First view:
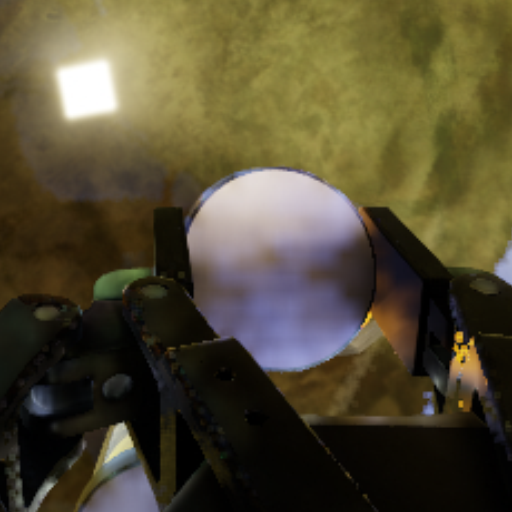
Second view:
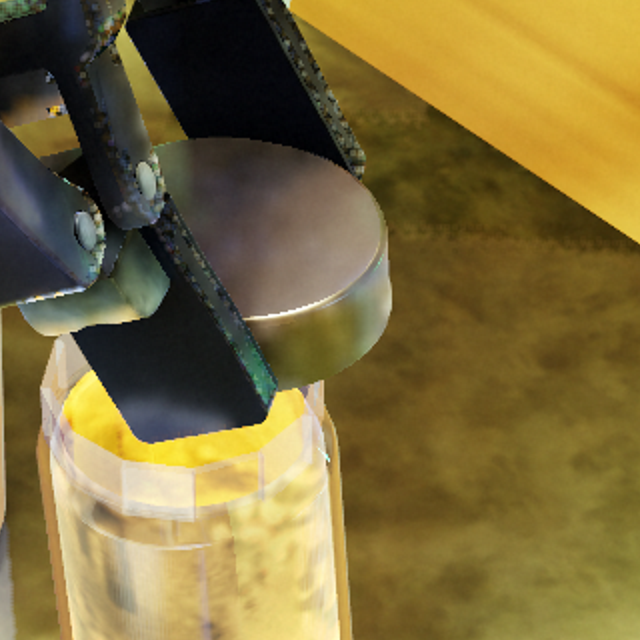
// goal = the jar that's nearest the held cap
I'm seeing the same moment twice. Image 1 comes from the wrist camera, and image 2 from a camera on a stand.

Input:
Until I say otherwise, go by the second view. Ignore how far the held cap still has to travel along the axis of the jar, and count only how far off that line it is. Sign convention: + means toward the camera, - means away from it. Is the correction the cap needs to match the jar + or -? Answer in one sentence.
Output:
The correction is +.
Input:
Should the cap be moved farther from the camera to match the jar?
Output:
No
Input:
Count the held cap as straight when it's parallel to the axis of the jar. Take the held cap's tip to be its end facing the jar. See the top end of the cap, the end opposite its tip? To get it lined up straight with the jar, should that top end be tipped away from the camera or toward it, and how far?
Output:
Toward the camera, 3 degrees.
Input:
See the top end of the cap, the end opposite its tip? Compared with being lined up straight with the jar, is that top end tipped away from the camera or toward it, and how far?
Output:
Away from the camera, 3 degrees.
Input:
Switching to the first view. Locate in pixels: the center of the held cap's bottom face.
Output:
[268, 262]
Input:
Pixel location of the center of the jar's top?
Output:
[326, 274]
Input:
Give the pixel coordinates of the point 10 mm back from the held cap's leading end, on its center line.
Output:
[274, 263]
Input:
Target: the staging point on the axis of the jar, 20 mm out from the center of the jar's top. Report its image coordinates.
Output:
[351, 278]
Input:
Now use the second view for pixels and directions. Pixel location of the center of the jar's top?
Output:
[182, 376]
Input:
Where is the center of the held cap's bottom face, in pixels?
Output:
[231, 296]
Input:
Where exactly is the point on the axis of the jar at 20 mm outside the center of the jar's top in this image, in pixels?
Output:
[180, 269]
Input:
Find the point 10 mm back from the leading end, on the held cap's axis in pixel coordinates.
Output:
[231, 241]
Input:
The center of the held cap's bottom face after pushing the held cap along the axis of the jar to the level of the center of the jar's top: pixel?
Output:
[231, 313]
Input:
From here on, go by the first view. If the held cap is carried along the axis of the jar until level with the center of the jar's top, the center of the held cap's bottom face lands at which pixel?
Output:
[265, 262]
